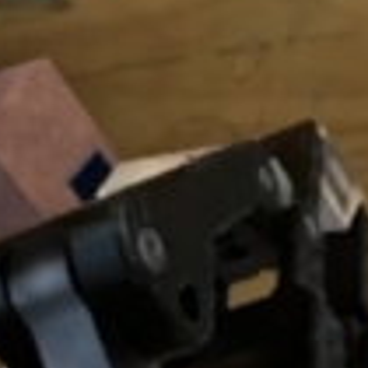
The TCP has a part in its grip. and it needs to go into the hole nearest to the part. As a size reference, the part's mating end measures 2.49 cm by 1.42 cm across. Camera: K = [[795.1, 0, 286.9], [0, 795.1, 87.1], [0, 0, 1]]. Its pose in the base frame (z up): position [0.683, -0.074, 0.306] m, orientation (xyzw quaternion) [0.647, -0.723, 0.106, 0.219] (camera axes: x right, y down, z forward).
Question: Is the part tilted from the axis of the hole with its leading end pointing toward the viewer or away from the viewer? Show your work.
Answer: Leading end at (129, 207)
50 mm back along its center line: (259, 190)
If it were straight, that would be at (255, 195)
The difference has a component of 4.8 px away from the viewer
At about 2.33 px/mm, that's 4.8 / 2.33 = 2.1 mm
Its rear end leans asin(2.1 / 50) = 2° that way, so its leading end points toward the viewer
Final answer: Toward

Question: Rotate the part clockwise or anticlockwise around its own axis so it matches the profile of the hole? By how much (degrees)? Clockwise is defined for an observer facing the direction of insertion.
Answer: 3 degrees clockwise

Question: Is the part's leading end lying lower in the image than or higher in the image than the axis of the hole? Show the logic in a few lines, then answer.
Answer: Leading end at (129, 207), hole at (106, 197)
Gap along the axis ≈ 13.9 mm
Pushed straight in, it lands at (99, 210)
Its miss has a component of 11.9 px toward the bottom of the picture
Scale that way ≈ 3.16 px/mm
Offset = 11.9 / 3.16 = 3.8 mm
Final answer: Lower

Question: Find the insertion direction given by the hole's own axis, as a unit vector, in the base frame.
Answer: [-0.20, 0.47, -0.86]

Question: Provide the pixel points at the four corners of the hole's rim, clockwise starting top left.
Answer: (98, 150), (141, 210), (115, 245), (68, 183)

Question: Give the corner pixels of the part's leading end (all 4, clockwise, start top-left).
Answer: (118, 162), (161, 218), (140, 252), (94, 195)

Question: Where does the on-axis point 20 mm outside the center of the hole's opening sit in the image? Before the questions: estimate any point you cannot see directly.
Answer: (150, 192)

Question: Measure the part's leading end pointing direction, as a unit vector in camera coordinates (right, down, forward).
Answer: [-0.82, 0.18, 0.55]

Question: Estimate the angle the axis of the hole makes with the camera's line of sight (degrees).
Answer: 40

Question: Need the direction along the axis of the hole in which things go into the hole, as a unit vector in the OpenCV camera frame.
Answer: [-0.80, 0.15, 0.59]

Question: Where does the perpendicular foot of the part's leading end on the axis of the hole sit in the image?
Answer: (136, 194)
